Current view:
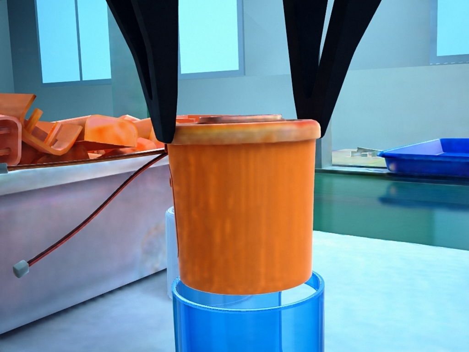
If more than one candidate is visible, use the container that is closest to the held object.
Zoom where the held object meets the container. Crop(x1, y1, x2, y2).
crop(90, 72, 370, 352)
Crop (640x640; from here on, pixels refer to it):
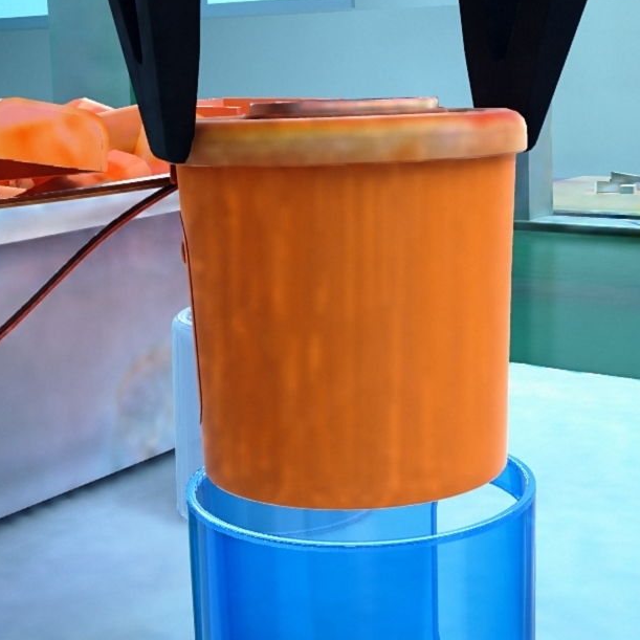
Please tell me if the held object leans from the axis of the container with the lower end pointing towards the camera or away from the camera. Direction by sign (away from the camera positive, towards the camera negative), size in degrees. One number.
-1.4
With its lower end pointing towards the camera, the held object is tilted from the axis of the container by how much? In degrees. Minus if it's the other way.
1.4
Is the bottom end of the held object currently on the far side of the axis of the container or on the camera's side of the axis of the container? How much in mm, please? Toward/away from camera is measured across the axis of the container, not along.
Far side, 4.2 mm
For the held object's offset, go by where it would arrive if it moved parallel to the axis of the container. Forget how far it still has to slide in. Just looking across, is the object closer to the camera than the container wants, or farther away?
farther away
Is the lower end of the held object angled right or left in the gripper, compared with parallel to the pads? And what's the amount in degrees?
Right, 0.8°
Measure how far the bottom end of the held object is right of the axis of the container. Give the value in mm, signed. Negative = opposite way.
-0.7
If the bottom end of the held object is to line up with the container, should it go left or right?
Right
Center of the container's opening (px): (360, 480)
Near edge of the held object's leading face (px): (356, 511)
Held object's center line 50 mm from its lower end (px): (345, 157)
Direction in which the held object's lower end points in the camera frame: [0.03, 0.99, 0.11]
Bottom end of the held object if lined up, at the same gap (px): (359, 470)
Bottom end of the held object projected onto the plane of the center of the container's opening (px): (355, 472)
